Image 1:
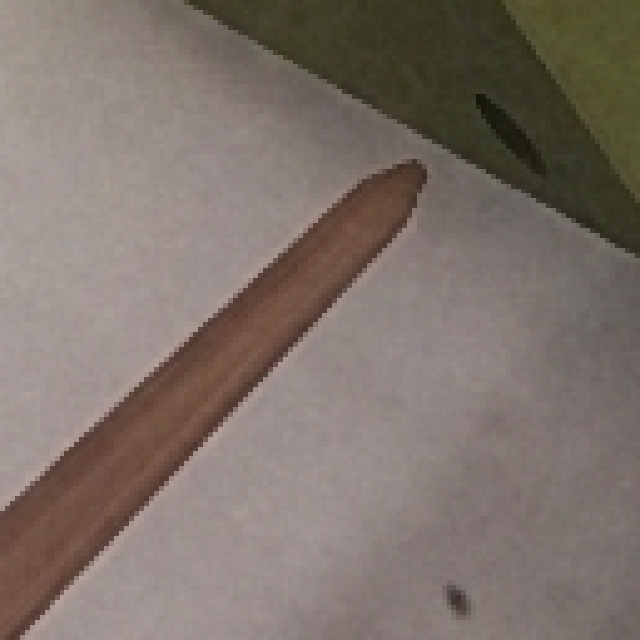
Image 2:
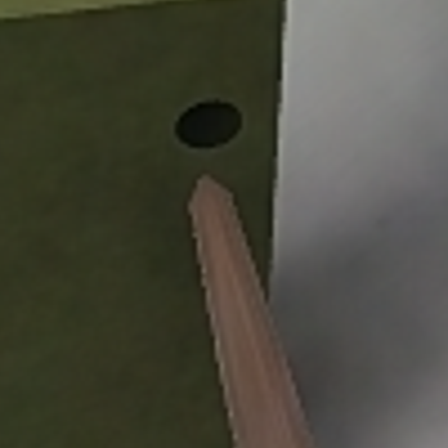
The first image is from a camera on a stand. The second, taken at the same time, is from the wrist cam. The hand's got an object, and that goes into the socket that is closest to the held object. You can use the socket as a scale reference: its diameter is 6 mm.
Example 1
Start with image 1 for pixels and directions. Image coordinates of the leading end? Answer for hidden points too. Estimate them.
(419, 167)

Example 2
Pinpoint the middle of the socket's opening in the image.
(511, 135)

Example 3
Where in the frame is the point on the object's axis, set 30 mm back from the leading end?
(65, 518)

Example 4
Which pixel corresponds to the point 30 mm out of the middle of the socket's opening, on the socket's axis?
(114, 477)

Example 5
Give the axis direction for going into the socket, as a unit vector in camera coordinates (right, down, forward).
[0.75, -0.64, 0.16]

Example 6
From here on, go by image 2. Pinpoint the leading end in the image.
(205, 182)

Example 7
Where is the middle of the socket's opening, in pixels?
(208, 125)

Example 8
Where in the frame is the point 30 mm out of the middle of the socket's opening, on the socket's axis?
(277, 384)

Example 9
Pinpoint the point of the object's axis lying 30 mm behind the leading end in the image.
(261, 396)

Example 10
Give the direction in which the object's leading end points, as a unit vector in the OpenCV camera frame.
[-0.11, -0.50, 0.86]

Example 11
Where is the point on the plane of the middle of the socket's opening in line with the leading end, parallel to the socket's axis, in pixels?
(195, 142)

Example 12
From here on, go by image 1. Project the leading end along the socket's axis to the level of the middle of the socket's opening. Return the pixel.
(484, 111)

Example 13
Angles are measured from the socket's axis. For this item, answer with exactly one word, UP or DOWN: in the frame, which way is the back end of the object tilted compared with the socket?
DOWN

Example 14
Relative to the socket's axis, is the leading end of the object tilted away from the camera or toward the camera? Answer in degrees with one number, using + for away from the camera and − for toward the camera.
12

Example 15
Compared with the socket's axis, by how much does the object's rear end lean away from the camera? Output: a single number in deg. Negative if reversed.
-12

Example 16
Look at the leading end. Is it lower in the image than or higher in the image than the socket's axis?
Higher

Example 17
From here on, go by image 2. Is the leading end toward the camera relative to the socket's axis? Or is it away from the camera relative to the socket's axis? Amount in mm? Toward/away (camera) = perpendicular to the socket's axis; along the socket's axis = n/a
Away, 1.8 mm

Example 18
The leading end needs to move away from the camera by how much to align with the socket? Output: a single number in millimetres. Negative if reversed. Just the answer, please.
-1.8
